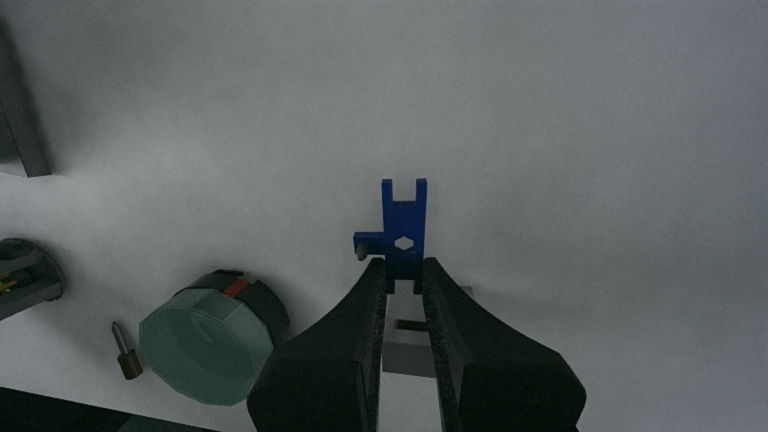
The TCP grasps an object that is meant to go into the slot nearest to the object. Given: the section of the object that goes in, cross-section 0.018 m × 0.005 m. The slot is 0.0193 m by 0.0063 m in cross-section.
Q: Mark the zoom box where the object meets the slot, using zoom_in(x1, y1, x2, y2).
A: zoom_in(290, 150, 520, 380)
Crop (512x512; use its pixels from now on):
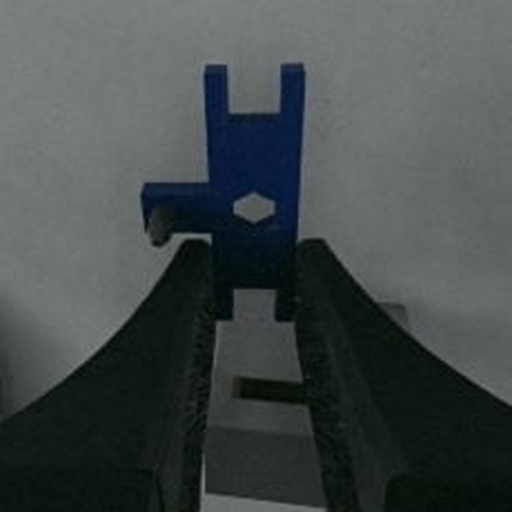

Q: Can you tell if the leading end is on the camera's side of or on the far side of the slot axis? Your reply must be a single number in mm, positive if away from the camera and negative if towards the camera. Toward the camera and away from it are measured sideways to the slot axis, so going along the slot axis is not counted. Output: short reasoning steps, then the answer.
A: Leading end at (253, 314), slot at (279, 391)
Gap along the axis ≈ 19.2 mm
Pushed straight in, it lands at (253, 379)
Its miss has a component of 10.0 px away from the camera
Scale that way ≈ 3.05 px/mm
Offset = 10.0 / 3.05 = 3.3 mm
Answer: 3.3

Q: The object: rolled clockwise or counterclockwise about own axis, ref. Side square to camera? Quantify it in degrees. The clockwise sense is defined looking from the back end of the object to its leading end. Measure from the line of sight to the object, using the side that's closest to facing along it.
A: counterclockwise, 1 degree

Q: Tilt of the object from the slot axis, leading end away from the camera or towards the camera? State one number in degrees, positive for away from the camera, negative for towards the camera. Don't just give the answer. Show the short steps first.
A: If it were straight, the object would be seen about 54° from end-on
It's seen about 43° from end-on
Its back end leans 54 - 43 = 11° towards the camera, so its leading end points away from the camera
Answer: 11

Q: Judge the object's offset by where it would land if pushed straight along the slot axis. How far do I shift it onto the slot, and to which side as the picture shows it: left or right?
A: 6.3 mm to the right

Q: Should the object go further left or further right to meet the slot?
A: right

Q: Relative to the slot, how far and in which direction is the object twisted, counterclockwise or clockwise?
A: It's twisted 5° counterclockwise.

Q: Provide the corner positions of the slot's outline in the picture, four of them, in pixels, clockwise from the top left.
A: (240, 378), (320, 385), (321, 405), (238, 397)

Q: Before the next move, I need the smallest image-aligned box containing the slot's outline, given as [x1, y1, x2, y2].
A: [238, 378, 321, 405]

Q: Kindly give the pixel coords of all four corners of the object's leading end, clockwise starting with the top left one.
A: (216, 305), (291, 306), (293, 323), (215, 321)

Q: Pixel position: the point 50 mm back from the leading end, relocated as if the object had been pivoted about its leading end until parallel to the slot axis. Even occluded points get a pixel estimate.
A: (254, 108)

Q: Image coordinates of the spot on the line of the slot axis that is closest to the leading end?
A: (281, 324)

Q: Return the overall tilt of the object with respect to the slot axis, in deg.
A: 11 degrees
